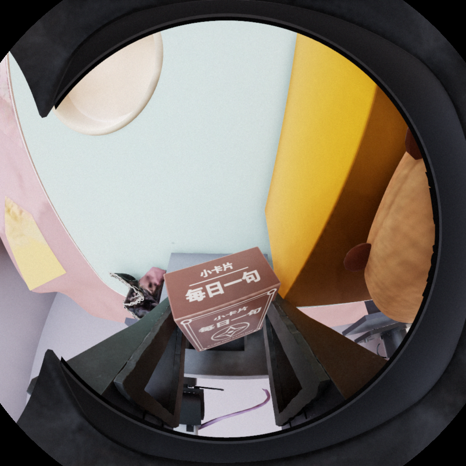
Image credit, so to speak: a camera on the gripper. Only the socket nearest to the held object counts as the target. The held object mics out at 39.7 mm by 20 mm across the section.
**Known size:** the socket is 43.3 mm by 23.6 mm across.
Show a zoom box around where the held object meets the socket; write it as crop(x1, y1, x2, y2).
crop(140, 240, 320, 420)
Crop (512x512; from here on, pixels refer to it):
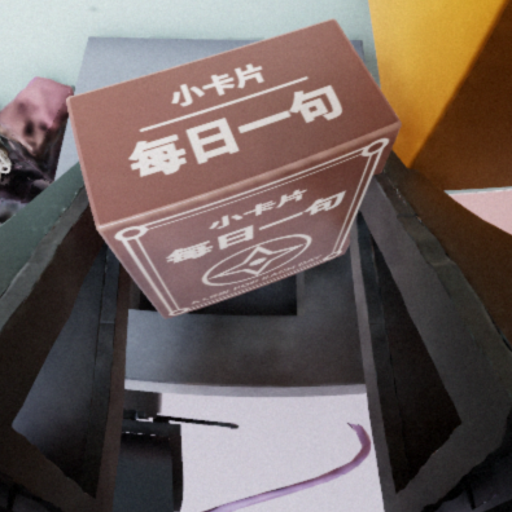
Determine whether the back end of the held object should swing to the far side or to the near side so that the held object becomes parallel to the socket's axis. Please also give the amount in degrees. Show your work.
If it were straight, the held object would be seen about 18° from end-on
It's seen about 18° from end-on
Its back end leans 18 - 18 = 0°
=> 0 degrees
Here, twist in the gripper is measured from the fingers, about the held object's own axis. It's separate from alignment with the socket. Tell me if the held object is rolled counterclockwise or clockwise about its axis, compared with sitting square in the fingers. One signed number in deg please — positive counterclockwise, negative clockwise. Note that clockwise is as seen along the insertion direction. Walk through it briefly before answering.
Across its leading end, its midline runs from (149, 276) to (326, 214)
Square in the fingers, that would run from (145, 246) to (334, 243)
So it's rolled about 20° counterclockwise
=> +20
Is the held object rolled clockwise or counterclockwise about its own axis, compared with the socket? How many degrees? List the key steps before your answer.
Across its leading end, its midline runs from (149, 276) to (326, 214)
Matched to the socket, that would run from (145, 243) to (334, 246)
So it's rolled about 22° counterclockwise
=> Counterclockwise, 22 degrees
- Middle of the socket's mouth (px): (209, 266)
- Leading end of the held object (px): (239, 247)
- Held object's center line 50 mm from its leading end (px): (230, 132)
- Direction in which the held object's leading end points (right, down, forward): [-0.01, 0.71, 0.71]
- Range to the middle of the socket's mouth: 13.6 cm
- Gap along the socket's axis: 14.5 mm
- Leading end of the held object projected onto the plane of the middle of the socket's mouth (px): (241, 266)
